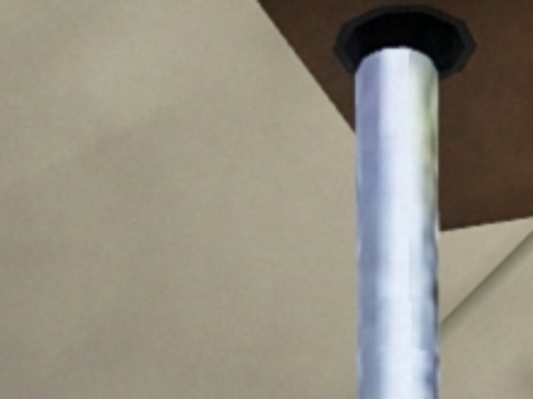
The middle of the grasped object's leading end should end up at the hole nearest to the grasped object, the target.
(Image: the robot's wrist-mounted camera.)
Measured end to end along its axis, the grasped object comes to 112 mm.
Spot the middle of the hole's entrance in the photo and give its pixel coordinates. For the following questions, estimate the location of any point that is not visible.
(404, 48)
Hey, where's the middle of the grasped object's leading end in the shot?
(396, 66)
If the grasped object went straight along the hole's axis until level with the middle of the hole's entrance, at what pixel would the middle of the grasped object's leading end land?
(396, 36)
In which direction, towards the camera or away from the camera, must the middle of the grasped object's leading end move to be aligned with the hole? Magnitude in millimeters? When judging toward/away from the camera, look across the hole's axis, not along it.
1.5 mm away
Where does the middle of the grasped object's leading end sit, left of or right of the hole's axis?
Left
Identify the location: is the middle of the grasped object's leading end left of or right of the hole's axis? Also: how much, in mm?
0.6 mm left
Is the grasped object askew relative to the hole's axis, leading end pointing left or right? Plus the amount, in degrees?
0.3° left
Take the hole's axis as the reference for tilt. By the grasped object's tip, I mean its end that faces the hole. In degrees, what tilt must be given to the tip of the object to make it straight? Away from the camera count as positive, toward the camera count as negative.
+1.8°
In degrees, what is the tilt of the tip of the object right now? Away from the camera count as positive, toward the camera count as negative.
-1.8°
